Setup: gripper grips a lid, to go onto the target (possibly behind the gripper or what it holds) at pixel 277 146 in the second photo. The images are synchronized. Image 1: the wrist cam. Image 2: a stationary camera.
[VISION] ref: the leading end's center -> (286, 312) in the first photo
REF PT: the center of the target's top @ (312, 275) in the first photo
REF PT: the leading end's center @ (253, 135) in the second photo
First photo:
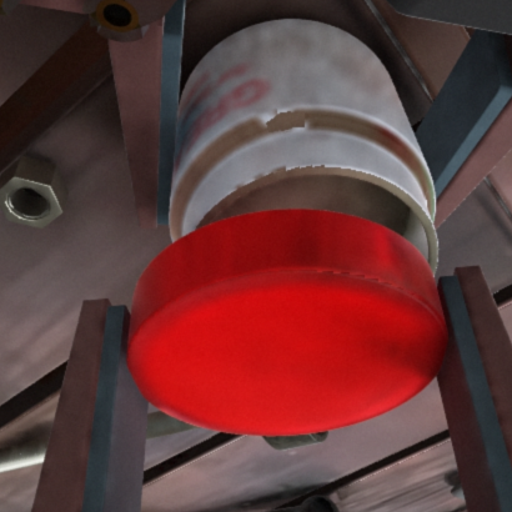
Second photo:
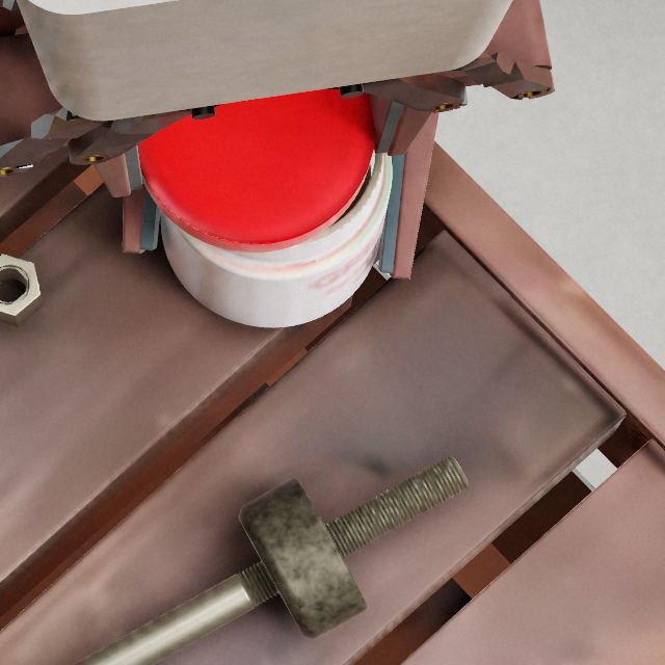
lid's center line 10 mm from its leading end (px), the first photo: (289, 358)
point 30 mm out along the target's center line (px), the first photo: (331, 400)
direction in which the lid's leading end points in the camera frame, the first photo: [-0.08, -0.80, 0.59]
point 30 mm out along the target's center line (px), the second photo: (281, 98)
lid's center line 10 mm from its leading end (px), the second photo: (253, 125)
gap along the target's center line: 9.2 mm
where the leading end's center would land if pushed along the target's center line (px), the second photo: (252, 149)
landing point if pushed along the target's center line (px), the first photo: (282, 278)
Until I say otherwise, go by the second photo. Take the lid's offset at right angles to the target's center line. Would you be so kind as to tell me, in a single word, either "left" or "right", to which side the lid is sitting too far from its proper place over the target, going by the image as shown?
left
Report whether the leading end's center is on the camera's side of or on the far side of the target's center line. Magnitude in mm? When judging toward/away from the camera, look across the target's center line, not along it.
camera's side, 1.3 mm
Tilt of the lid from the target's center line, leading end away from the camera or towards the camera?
away
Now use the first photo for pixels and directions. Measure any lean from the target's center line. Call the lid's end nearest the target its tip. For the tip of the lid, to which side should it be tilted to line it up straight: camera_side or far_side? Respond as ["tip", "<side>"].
["tip", "far_side"]
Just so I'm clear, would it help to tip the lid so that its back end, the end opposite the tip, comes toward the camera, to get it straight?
Yes
